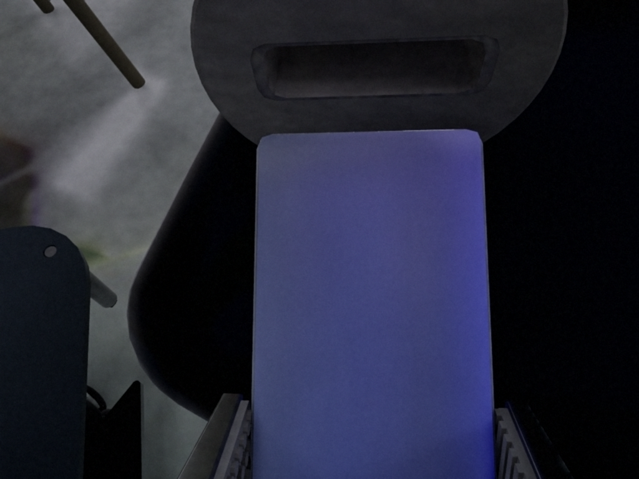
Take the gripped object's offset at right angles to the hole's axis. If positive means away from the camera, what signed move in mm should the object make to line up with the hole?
-2.3 mm
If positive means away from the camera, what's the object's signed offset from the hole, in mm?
+2.3 mm
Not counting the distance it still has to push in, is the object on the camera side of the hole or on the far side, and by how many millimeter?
On the far side, 2.3 mm.
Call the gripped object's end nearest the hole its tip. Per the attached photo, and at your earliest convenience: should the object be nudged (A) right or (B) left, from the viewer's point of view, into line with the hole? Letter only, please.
A
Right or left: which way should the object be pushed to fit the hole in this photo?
It should be pushed to the right.
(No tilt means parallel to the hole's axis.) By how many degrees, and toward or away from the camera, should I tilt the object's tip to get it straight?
21 degrees, away from the camera.
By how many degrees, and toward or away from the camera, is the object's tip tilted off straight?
21 degrees, toward the camera.
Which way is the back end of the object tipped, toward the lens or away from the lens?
Away from the lens
